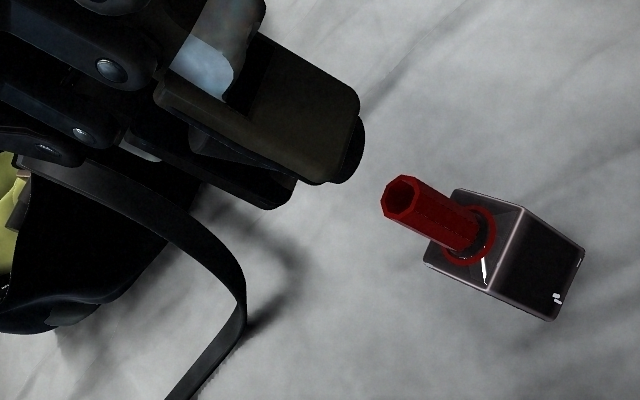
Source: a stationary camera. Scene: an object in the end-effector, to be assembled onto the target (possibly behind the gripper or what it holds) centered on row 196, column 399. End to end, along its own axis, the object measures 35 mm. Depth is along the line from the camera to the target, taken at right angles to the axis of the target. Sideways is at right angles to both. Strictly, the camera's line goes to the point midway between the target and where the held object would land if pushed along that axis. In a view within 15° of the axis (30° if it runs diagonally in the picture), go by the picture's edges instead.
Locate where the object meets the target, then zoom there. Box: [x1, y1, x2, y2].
[280, 90, 440, 250]
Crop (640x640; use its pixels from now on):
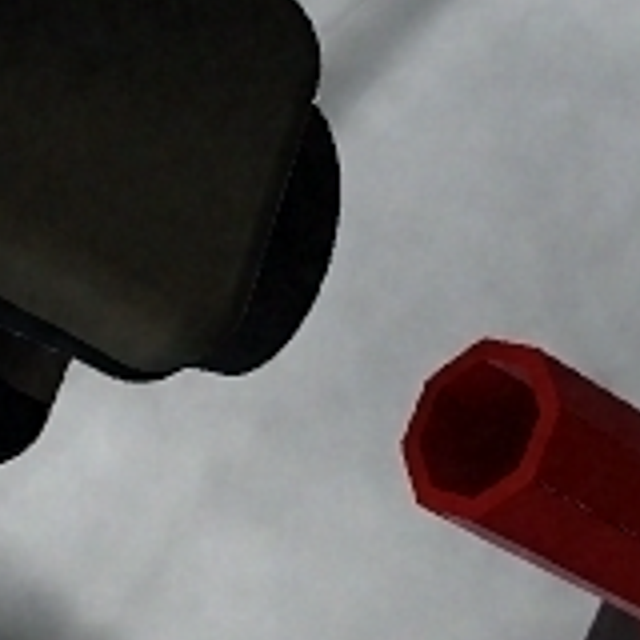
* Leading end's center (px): (259, 234)
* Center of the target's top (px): (478, 427)
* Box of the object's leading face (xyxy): [182, 92, 343, 376]
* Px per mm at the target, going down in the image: 15.6
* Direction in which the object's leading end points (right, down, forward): [0.85, 0.17, 0.49]
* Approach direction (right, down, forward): [0.71, 0.34, 0.62]
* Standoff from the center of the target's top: 23 mm
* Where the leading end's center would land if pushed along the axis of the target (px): (500, 375)
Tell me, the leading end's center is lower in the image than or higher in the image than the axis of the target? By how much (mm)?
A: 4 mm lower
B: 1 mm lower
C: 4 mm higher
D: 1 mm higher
C
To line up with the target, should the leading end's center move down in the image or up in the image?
Down
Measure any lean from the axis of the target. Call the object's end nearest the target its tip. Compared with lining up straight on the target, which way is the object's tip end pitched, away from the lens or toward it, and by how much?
Toward the lens, 6°
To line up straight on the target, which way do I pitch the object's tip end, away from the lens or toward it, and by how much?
Away from the lens, 6°
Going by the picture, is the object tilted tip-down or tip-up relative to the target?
tip-up
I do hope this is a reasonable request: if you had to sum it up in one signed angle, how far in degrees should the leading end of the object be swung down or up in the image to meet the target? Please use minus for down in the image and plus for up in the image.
-13°
